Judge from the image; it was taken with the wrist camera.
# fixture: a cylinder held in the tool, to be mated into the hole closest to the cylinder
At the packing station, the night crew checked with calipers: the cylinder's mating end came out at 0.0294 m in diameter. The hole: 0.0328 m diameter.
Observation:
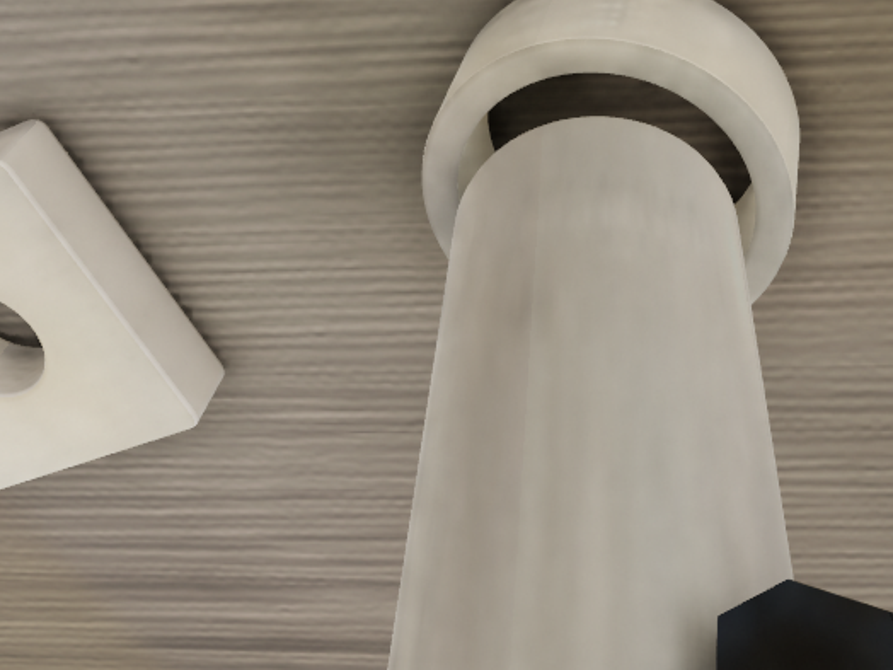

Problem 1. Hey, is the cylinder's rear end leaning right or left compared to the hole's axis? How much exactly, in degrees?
9 degrees right

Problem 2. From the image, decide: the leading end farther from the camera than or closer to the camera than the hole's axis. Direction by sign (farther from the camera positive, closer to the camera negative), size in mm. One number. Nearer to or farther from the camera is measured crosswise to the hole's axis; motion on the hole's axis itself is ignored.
-2

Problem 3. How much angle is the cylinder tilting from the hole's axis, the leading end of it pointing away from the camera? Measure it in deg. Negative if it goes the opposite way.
4

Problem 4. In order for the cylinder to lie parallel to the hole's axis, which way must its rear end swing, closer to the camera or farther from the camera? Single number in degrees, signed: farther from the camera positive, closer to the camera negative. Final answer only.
4

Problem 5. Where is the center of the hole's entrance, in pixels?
(603, 204)

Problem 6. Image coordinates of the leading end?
(596, 234)

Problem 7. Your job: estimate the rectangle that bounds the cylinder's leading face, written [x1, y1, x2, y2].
[455, 111, 737, 347]

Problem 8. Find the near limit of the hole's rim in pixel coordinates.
(636, 79)

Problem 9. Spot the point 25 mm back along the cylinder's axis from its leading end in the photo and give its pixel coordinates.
(597, 396)

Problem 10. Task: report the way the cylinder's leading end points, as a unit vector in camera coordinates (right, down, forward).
[-0.01, -0.44, 0.90]

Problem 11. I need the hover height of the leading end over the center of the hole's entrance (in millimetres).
7

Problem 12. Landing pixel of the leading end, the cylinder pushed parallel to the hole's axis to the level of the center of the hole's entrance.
(607, 193)

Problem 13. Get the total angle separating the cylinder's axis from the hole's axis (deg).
10
